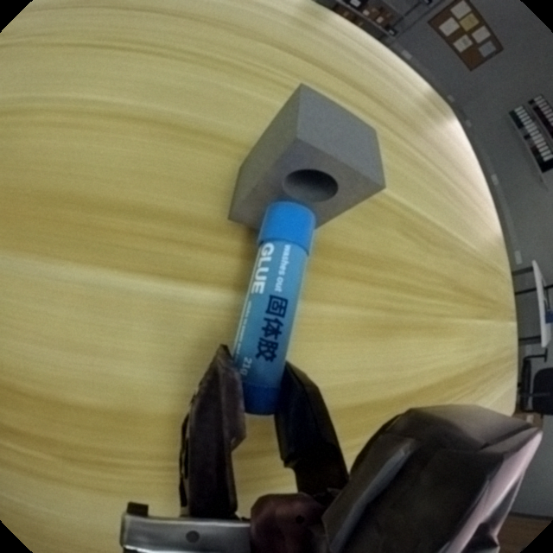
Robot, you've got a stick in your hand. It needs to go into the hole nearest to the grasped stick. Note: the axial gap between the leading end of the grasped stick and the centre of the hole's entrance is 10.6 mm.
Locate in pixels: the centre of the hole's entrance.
[310, 187]
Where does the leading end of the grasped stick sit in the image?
[291, 215]
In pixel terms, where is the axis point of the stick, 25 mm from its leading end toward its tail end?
[281, 258]
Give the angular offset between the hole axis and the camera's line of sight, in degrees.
52
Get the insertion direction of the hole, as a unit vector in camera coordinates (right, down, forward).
[0.10, -0.95, 0.29]
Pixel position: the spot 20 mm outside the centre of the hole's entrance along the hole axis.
[308, 220]
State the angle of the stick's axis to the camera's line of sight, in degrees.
59
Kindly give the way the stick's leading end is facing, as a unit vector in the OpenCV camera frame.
[0.22, -0.93, 0.29]
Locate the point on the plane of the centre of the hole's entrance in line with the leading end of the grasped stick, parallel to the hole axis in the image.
[292, 199]
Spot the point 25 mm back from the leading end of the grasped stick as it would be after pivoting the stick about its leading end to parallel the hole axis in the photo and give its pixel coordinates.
[287, 259]
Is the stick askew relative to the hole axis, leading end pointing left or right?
Right
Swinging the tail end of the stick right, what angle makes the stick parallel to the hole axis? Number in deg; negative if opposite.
7
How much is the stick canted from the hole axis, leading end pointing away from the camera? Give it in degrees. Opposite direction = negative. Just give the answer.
1
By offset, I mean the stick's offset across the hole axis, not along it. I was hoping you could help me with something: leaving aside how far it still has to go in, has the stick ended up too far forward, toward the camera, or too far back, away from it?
back
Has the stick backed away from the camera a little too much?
Yes
